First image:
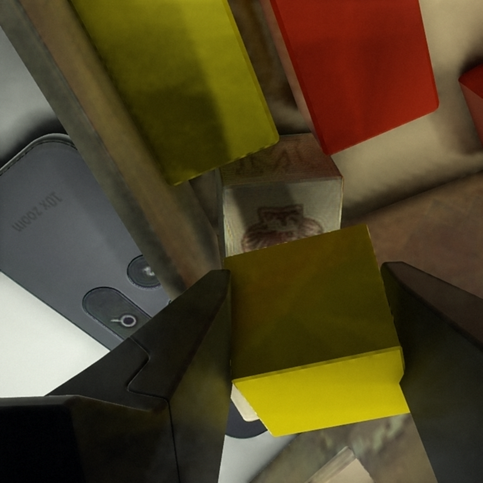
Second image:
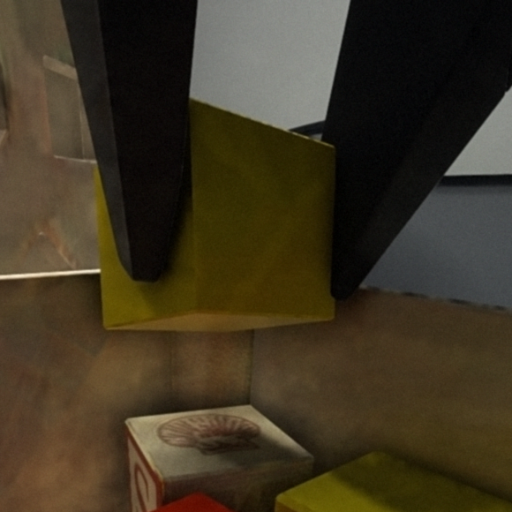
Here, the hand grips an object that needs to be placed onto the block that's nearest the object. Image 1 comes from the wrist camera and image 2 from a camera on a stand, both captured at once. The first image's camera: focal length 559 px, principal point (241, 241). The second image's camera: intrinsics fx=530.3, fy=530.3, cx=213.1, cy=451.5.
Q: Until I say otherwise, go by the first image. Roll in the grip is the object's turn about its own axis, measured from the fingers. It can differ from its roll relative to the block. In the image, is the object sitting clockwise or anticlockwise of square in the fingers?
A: anticlockwise
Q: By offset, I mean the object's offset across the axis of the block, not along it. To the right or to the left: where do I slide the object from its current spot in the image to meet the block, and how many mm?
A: To the left, 1.8 mm
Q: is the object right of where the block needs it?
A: yes
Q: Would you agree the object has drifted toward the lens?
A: Yes
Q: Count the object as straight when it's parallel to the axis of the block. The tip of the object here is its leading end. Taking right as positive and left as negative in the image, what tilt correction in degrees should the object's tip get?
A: -7°
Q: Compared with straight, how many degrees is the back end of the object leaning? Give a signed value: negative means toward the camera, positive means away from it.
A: +15°
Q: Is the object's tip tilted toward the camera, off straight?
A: Yes.
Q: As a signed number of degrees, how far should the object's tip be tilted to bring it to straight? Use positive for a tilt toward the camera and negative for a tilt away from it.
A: -15°
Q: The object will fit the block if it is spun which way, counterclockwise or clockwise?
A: clockwise
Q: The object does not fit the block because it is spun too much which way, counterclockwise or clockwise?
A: counterclockwise
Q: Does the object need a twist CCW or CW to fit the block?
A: It needs a 17° twist CW.
